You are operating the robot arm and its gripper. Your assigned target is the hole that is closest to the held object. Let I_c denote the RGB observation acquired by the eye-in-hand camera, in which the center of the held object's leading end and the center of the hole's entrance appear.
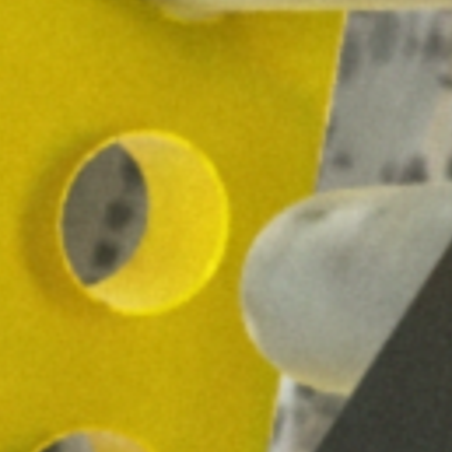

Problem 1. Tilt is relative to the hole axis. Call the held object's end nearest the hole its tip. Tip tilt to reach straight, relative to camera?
3° away from the camera.
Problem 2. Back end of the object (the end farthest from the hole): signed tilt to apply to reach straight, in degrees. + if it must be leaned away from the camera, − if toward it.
-3°
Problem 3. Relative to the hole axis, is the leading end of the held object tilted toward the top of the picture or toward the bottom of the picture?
Down
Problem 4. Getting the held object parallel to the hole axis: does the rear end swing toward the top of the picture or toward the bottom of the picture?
Down
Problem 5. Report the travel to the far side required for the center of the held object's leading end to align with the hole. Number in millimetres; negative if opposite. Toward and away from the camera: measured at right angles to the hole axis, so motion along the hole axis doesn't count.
-2
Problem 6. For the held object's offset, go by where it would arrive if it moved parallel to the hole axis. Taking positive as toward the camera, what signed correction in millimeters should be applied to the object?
+2 mm
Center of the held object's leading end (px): [303, 290]
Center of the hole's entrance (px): [144, 222]
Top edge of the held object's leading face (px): [316, 209]
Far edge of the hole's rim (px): [222, 239]
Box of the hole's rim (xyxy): [62, 135, 224, 309]
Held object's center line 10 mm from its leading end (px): [369, 291]
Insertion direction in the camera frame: [-0.51, 0.01, 0.86]
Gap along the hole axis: 30 mm
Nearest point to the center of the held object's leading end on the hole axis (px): [291, 251]
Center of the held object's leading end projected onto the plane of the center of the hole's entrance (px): [155, 256]
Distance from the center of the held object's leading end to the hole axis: 3 mm
